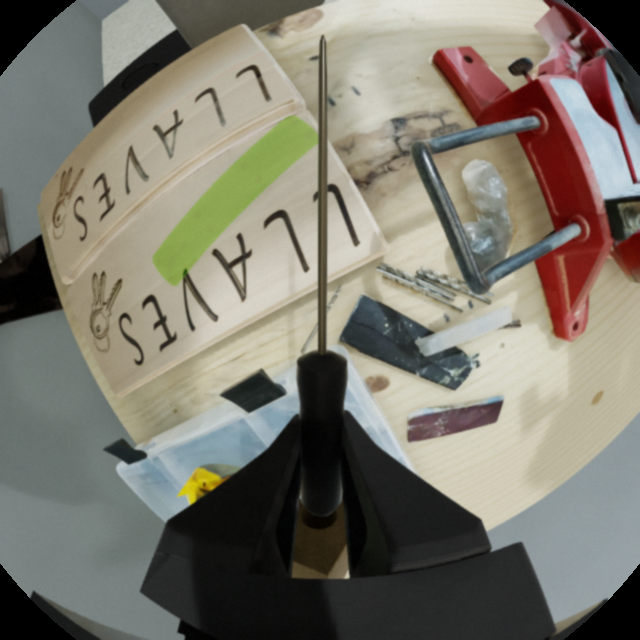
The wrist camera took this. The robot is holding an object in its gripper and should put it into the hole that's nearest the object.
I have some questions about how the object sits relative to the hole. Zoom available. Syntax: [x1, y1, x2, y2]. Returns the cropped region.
[190, 370, 450, 630]
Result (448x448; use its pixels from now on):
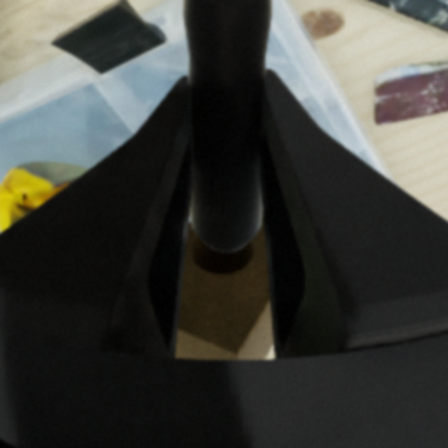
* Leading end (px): [226, 235]
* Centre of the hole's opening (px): [222, 250]
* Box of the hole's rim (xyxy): [191, 228, 253, 274]
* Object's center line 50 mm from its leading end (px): [226, 120]
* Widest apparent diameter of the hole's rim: 63 px
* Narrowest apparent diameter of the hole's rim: 46 px
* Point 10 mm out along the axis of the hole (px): [221, 233]
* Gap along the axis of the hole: 22.8 mm
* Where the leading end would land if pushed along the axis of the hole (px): [227, 274]
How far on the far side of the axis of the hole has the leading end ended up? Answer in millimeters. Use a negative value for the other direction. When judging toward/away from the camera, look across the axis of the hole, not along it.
-11.1
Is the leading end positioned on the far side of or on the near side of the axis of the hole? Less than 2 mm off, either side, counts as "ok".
Near side
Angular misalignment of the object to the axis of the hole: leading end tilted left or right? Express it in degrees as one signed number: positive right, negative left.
-1.1
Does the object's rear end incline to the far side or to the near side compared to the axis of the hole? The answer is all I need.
Near side
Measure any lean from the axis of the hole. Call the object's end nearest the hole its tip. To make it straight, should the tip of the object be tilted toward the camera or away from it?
The tip should be tilted 4.9° toward the camera.
